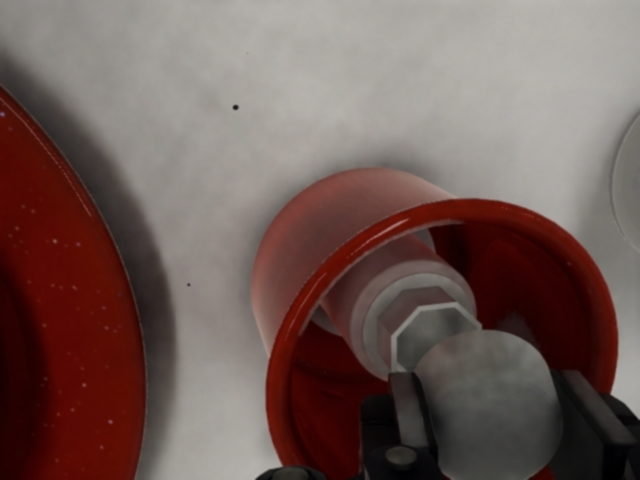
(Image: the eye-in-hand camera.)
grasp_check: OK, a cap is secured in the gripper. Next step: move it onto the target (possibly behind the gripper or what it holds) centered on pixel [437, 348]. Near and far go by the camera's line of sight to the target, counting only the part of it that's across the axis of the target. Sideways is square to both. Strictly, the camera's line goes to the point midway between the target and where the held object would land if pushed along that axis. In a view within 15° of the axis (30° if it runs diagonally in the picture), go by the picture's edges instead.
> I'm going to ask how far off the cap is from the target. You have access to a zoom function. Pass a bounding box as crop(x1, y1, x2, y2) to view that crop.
crop(300, 180, 600, 480)
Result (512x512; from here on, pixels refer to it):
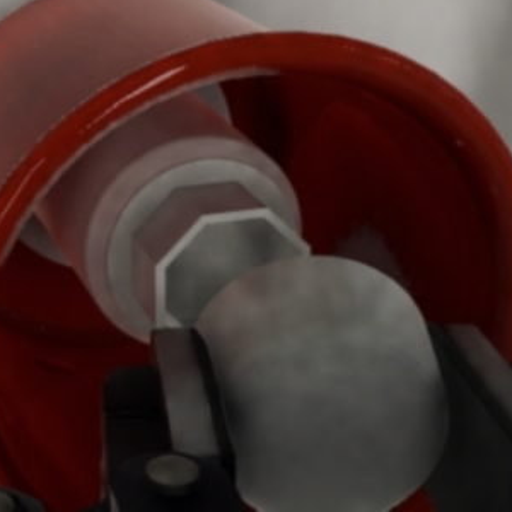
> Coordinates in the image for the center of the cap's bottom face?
[306, 361]
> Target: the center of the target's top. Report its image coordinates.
[235, 287]
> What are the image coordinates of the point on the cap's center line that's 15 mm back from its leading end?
[329, 433]
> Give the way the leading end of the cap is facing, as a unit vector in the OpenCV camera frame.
[0.02, -0.39, 0.92]
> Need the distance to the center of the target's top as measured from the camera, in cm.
19.0 cm
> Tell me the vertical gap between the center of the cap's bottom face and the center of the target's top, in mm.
24.3 mm
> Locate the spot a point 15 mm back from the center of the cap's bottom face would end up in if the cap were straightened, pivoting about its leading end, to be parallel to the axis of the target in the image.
[359, 420]
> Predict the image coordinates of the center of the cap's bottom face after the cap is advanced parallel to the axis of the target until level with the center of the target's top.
[237, 285]
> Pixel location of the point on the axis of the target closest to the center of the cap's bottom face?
[303, 364]
